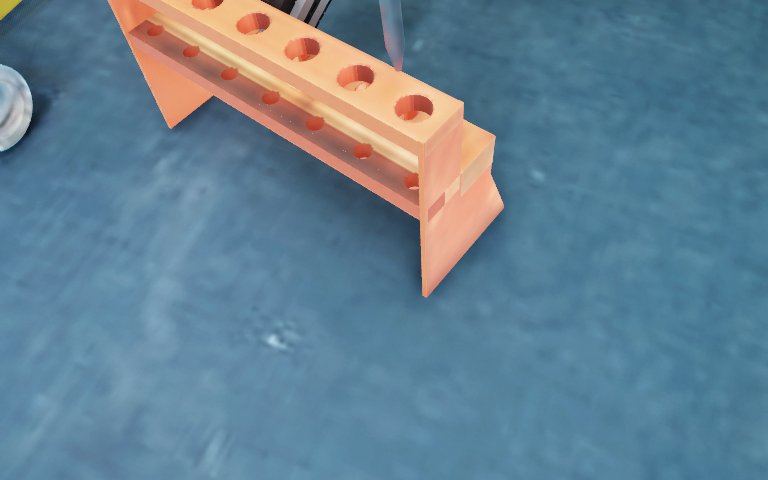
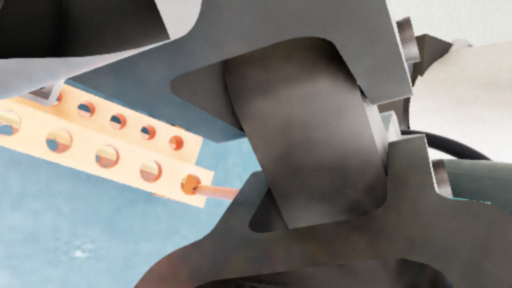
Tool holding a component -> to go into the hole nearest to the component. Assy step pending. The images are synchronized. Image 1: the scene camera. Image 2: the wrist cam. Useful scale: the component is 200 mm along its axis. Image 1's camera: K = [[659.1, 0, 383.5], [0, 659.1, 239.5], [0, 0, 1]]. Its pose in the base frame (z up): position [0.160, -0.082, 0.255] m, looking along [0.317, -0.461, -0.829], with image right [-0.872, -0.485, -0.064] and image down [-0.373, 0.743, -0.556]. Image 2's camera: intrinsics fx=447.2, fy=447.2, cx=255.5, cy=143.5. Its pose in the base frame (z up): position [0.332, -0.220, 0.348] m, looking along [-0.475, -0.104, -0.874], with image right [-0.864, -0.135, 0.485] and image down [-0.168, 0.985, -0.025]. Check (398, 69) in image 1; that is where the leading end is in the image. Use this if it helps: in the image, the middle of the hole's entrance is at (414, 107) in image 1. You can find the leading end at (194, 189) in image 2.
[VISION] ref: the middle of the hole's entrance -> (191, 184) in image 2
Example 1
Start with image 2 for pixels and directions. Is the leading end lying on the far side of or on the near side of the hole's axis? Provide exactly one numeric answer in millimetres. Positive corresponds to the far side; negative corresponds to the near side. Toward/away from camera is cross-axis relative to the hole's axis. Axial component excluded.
-4
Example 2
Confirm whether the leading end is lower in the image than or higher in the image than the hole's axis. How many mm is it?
2 mm lower
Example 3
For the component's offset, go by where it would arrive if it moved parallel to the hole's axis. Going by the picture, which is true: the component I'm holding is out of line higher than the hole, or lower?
lower
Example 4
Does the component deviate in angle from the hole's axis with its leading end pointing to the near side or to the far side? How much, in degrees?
3.7° to the far side
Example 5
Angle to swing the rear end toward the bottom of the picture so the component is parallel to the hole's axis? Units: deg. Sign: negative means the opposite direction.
0.4
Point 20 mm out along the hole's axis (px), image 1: (412, 59)
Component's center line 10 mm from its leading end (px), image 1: (394, 42)
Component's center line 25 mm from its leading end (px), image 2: (210, 191)
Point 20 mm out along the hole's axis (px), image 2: (204, 186)
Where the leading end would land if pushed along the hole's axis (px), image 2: (184, 187)
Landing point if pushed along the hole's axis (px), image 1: (400, 108)
